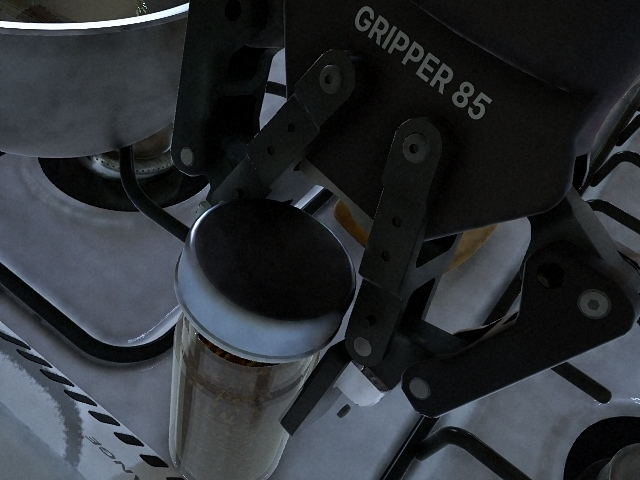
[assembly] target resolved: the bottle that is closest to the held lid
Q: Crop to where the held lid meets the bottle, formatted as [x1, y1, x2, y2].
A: [130, 150, 450, 470]
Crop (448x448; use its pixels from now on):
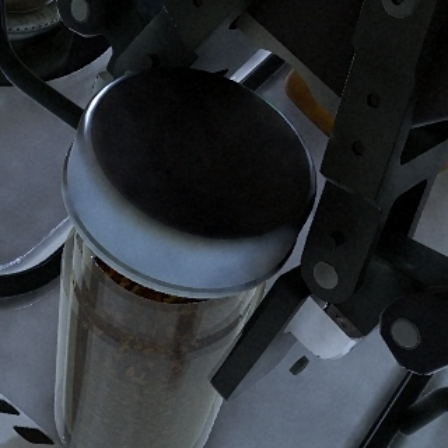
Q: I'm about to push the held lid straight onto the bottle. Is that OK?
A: No. Tilt the held lid's tail end 7.4° left and 6.8° closer to the camera, pivoting on its leading end. Then guide it straight on.
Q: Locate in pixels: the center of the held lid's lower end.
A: (183, 196)
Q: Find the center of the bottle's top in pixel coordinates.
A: (175, 222)
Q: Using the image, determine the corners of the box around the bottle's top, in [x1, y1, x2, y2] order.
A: [75, 145, 271, 311]
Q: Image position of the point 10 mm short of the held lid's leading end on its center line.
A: (198, 162)
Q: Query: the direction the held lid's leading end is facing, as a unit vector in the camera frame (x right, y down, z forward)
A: [-0.33, 0.69, 0.65]
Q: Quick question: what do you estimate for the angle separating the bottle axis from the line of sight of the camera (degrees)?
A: 34.2°
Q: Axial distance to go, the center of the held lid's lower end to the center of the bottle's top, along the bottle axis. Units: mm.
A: 9.5 mm
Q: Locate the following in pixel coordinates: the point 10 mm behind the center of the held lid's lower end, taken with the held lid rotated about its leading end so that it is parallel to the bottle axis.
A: (190, 165)
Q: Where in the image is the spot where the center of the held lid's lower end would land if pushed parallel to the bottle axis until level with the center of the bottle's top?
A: (176, 224)
